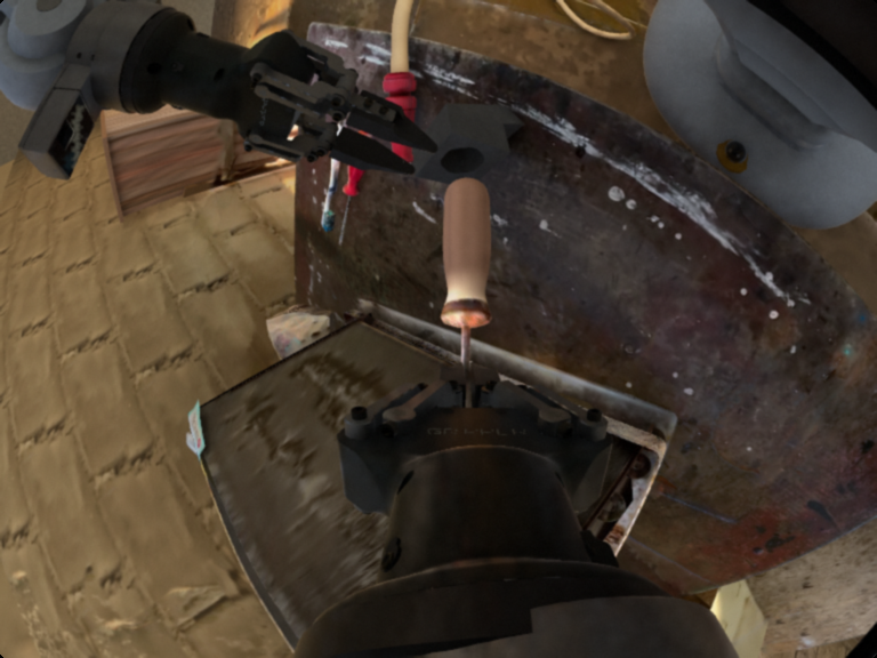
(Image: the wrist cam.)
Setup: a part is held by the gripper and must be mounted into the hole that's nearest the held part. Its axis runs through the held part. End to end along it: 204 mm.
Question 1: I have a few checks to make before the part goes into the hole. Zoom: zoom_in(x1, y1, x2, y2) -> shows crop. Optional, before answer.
zoom_in(350, 80, 620, 350)
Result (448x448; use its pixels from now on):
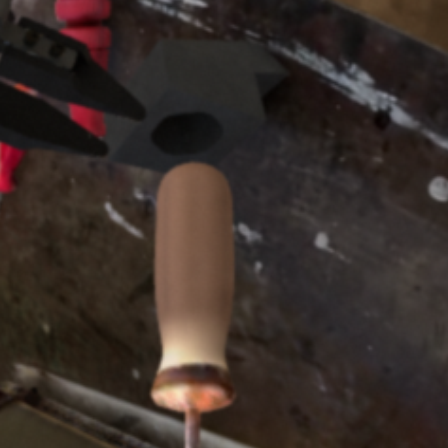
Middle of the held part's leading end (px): (194, 174)
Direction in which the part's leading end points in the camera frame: [0.02, -0.97, 0.22]
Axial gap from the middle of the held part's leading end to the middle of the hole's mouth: 23 mm
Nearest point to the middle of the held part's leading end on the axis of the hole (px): (193, 174)
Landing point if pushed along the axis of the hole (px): (187, 134)
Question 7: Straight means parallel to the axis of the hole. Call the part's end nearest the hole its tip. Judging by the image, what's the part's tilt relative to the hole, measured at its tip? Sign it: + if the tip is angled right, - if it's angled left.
7°
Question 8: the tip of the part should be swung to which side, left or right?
left
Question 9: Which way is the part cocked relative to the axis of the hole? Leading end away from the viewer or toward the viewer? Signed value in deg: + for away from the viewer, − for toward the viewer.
1
